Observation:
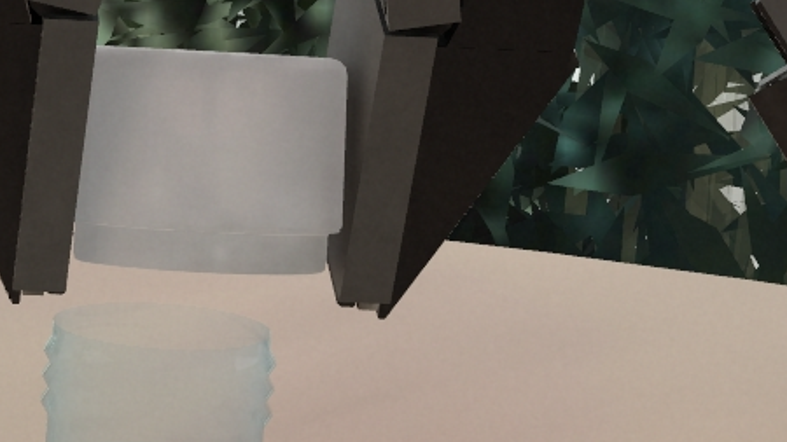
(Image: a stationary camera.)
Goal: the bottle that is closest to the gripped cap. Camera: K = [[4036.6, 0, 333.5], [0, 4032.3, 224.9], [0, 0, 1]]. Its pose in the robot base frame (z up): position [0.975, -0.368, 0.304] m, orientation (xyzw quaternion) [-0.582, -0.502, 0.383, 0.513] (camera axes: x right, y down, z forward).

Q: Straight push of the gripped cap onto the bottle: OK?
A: No. Tilt the gripped cap's tail end 7.8 deg towards the camera, pivoting on its leading end. Move the gripped cap 3.9 mm left. Then slide it straight on.
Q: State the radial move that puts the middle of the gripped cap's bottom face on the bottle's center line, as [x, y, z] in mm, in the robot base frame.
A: [-0.3, -3.9, 0.0]
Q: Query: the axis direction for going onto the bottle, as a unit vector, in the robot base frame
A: [0.00, 0.00, -1.00]
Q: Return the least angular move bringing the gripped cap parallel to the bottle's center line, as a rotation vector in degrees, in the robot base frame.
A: [1, 8, 0]
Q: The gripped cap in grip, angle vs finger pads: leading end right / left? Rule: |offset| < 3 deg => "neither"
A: neither
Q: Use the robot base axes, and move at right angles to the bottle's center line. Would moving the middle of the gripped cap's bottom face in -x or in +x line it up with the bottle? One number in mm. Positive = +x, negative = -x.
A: -0.3
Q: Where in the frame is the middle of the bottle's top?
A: (160, 343)
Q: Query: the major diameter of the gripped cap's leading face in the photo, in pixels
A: 252 px
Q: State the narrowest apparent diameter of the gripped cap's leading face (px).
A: 15 px
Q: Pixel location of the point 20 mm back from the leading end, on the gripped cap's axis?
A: (208, 91)
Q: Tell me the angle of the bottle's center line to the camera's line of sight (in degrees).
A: 77.7 deg
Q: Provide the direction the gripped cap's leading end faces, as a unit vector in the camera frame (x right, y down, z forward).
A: [-0.05, 1.00, 0.05]
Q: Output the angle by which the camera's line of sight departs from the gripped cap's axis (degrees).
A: 86.6 deg
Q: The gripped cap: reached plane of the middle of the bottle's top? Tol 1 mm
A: No
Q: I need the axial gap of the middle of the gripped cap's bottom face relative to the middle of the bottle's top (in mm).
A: 9.4 mm
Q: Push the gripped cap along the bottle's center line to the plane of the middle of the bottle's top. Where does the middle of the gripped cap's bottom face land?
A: (194, 345)
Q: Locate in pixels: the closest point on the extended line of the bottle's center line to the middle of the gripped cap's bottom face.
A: (165, 263)
